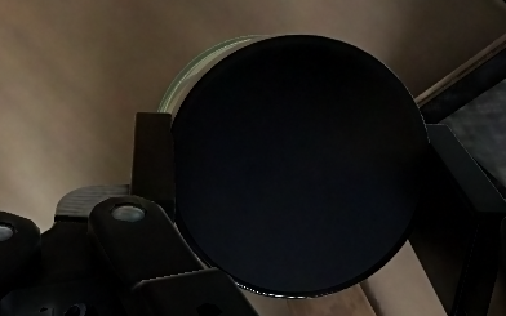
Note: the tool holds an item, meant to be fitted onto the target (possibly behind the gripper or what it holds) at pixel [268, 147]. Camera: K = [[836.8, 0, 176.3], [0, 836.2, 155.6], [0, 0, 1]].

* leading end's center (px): (288, 161)
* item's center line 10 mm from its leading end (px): (296, 168)
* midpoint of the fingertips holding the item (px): (284, 155)
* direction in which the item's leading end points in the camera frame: [-0.03, -0.14, 0.99]
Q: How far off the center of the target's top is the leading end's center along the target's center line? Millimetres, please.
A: Hard to tell when looking along the axis: about 0 to 11 mm. A look from the side would help.
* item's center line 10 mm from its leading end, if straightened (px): (296, 163)
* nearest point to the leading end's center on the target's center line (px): (272, 148)
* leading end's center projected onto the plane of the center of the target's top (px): (283, 159)
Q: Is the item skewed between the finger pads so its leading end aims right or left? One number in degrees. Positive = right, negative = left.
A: +1
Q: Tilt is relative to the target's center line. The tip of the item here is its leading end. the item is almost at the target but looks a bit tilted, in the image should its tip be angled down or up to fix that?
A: its tip should be angled down.
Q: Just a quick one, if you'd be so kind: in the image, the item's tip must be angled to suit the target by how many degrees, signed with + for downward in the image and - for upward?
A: +5°
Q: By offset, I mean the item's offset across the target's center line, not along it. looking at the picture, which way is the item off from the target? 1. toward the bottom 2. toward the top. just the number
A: 1
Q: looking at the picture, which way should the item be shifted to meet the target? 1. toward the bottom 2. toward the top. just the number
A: 2
